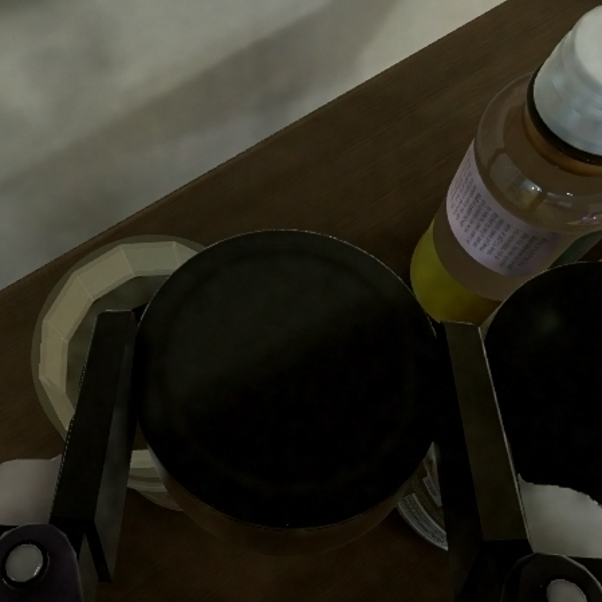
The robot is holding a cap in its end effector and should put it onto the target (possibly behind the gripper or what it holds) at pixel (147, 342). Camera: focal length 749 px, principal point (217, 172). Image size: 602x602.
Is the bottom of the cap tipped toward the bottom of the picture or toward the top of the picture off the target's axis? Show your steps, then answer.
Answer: Bottom at (282, 404)
20 mm back along its center line: (284, 362)
If it were straight, that would be at (284, 383)
The difference has a component of 21.0 px toward the top of the picture
At about 5.83 px/mm, that's 21.0 / 5.83 = 3.6 mm
Its rear end leans asin(3.6 / 20) = 10° that way, so its bottom points toward the bottom of the picture
=> Down
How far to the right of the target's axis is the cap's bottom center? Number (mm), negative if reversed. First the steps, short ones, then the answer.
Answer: Bottom at (282, 404), target at (147, 342)
Gap along the axis ≈ 8.3 mm
Pushed straight on, it lands at (281, 411)
Its miss has a component of 134.2 px right
Scale that way ≈ 4.72 px/mm
Offset = 134.2 / 4.72 = 28.4 mm
=> +28.4
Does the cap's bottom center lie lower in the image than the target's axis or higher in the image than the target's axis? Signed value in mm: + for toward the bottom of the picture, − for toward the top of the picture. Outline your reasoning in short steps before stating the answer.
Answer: Bottom at (282, 404), target at (147, 342)
Gap along the axis ≈ 8.3 mm
Pushed straight on, it lands at (281, 411)
Its miss has a component of 70.5 px toward the bottom of the picture
Scale that way ≈ 4.8 px/mm
Offset = 70.5 / 4.8 = 14.7 mm
=> +14.7
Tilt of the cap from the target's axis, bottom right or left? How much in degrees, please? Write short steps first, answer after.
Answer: Bottom at (282, 404)
20 mm back along its center line: (284, 362)
If it were straight, that would be at (284, 383)
The difference has a component of 1.3 px right
At about 5.77 px/mm, that's 1.3 / 5.77 = 0.2 mm
Its rear end leans asin(0.2 / 20) = 1° that way, so its bottom points left
=> 1° left
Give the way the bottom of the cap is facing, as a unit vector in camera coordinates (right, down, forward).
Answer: [0.04, 0.61, 0.79]
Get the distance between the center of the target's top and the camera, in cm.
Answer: 16.7 cm
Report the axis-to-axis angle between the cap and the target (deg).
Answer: 10
